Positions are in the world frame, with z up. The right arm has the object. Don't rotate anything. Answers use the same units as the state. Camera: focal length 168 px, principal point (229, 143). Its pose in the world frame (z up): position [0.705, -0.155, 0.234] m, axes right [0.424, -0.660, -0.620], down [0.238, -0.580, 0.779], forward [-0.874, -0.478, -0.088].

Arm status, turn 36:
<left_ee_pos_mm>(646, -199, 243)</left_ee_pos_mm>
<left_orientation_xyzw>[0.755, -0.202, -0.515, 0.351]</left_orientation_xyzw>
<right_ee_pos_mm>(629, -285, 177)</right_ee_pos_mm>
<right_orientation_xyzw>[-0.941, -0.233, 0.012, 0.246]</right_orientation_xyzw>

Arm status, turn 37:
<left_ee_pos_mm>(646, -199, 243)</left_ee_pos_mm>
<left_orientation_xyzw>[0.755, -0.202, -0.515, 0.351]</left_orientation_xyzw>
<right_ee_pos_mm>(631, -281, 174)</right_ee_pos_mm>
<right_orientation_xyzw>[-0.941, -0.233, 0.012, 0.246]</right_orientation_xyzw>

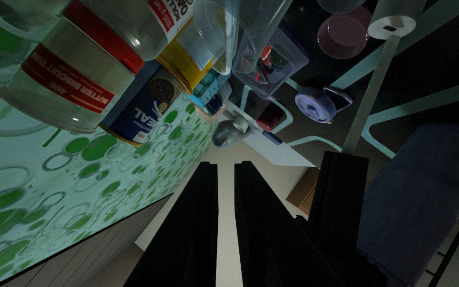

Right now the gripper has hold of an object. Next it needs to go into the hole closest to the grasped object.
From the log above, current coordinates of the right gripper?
(631, -281, 174)
